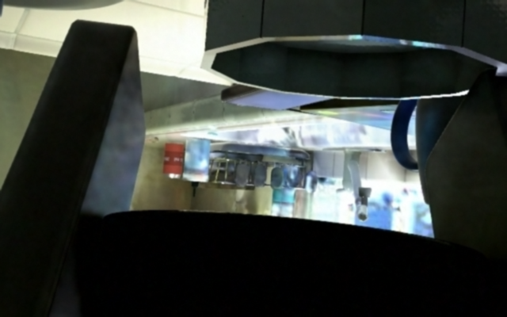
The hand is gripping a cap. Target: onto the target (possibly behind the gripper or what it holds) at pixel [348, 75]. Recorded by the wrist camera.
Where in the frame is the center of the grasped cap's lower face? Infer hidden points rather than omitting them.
(288, 242)
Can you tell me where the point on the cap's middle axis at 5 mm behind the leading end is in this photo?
(284, 284)
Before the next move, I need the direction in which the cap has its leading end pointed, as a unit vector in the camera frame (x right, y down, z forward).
[0.11, -0.96, 0.24]
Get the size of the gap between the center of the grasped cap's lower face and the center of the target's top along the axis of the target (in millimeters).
21.3 mm
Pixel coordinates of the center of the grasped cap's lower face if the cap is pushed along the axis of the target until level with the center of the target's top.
(301, 67)
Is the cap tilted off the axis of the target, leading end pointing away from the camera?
Yes
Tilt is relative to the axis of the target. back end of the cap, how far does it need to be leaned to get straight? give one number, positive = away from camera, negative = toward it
+12.1°
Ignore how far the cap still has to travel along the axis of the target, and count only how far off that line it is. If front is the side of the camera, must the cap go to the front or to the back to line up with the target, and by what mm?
To the back, 3.7 mm.
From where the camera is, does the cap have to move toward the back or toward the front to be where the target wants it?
back
